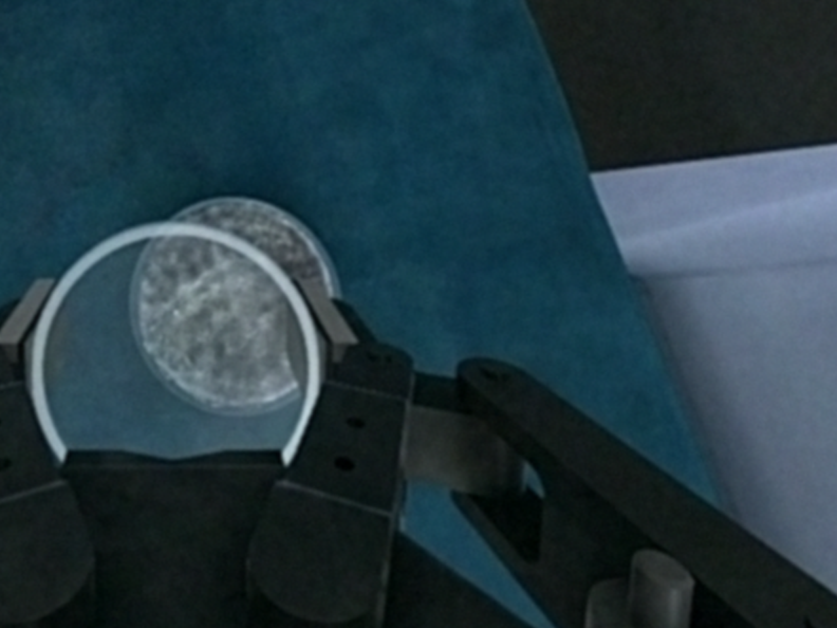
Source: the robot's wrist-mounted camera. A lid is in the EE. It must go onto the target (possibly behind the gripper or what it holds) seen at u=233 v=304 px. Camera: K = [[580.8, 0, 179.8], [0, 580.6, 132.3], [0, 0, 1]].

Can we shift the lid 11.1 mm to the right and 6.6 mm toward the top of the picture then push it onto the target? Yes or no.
No. Swing the lid's tail end 7 degrees to the left and 4 degrees toward the top of the picture, pivoting on its leading end. Then make that move, and push it straight on.
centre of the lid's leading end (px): (175, 357)
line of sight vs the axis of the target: 9 degrees
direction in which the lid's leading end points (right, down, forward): [0.00, 0.06, 1.00]
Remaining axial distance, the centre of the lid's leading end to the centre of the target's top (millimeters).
Can't tell exactly from nearly end-on: about 27 to 44 mm. A side view would help.
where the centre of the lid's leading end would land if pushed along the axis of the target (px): (192, 328)
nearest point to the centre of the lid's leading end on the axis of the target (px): (226, 327)
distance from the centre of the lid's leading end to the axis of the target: 12.9 mm
